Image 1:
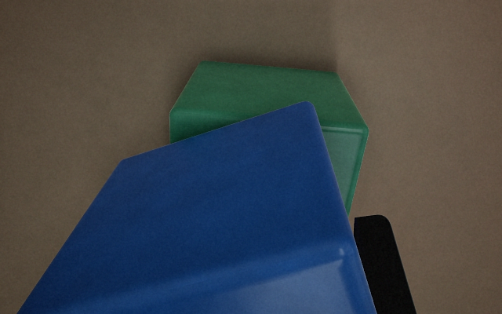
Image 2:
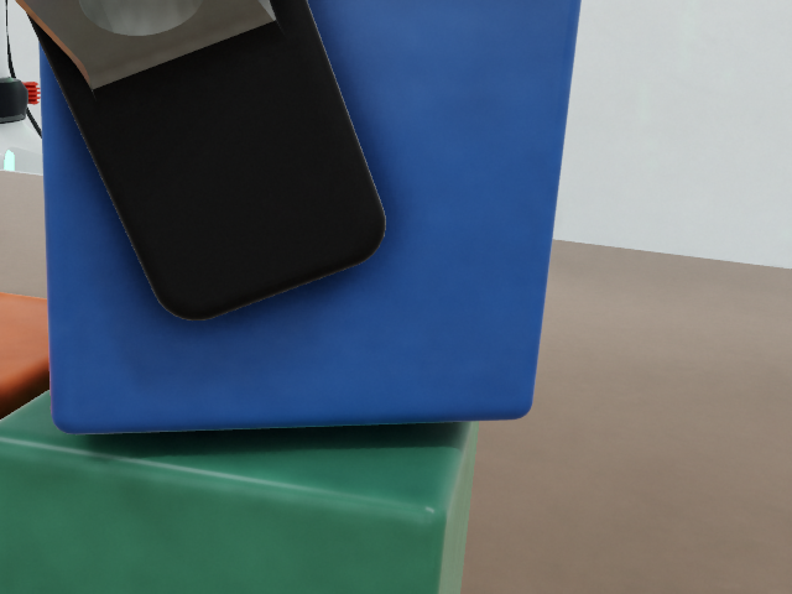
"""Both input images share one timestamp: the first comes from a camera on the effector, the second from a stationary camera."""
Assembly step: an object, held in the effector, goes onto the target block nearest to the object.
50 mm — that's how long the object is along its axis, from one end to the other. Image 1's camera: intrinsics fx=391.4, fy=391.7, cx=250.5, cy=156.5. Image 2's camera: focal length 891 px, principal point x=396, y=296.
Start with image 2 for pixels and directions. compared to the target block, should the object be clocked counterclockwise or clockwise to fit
clockwise
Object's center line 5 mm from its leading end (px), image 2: x=281, y=315
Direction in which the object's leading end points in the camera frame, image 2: [-0.07, 0.96, 0.26]
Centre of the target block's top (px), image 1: x=260, y=203
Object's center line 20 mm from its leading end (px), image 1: x=241, y=263
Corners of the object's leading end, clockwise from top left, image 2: x=90, y=298, x=415, y=299, x=535, y=425, x=50, y=442
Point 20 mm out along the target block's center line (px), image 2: x=279, y=225
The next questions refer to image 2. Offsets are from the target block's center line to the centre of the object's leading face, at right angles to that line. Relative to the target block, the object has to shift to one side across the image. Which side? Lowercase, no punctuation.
left
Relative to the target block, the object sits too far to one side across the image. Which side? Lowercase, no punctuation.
right
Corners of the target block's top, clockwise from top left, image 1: x=167, y=110, x=372, y=128, x=335, y=278, x=171, y=264
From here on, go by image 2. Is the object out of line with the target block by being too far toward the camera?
No
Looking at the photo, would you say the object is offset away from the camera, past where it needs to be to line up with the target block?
Yes
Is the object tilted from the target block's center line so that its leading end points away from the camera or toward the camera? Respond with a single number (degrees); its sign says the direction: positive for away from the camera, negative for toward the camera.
0
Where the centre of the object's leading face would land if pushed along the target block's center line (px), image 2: x=279, y=373
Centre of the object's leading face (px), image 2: x=280, y=352
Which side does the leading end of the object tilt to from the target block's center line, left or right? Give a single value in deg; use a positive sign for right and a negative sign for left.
0
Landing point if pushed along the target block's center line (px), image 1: x=246, y=203
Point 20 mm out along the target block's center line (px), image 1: x=259, y=254
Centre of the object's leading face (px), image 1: x=245, y=209
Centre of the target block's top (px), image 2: x=272, y=384
